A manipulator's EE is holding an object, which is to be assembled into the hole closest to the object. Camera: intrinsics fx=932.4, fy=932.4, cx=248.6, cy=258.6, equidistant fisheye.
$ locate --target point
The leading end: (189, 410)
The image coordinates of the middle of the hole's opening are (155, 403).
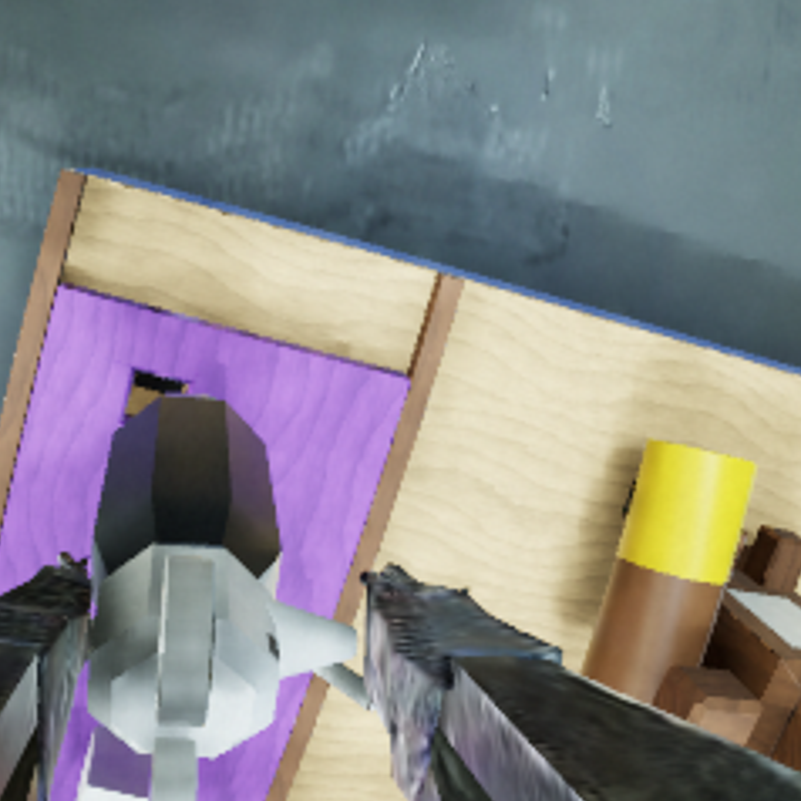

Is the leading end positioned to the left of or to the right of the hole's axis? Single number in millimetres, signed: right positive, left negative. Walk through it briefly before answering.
Leading end at (189, 410), hole at (155, 403)
Gap along the axis ≈ 3.5 mm
Pushed straight in, it lands at (189, 405)
Its miss has a component of 34.3 px right
Scale that way ≈ 5.02 px/mm
Offset = 34.3 / 5.02 = 6.8 mm
=> 6.8
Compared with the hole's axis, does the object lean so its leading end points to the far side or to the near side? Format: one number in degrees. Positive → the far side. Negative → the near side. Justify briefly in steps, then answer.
Leading end at (189, 410)
50 mm back along its center line: (185, 545)
If it were straight, that would be at (183, 501)
The difference has a component of 44.5 px to the far side
At about 6.29 px/mm, that's 44.5 / 6.29 = 7.1 mm
Its tail end leans asin(7.1 / 50) = 8° that way, so its leading end points to the near side
=> -8
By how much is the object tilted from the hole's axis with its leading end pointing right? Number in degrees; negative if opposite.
-1
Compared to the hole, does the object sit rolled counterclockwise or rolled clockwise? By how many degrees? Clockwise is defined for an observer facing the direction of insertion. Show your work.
Across its leading end, its midline runs from (168, 408) to (209, 411)
Matched to the hole, that would run from (168, 405) to (209, 415)
So it's rolled about 11° counterclockwise
=> Counterclockwise, 11°
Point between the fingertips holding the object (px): (227, 578)
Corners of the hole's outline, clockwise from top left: (133, 368), (190, 384), (175, 438), (119, 423)
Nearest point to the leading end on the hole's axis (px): (154, 408)
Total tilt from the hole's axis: 8°
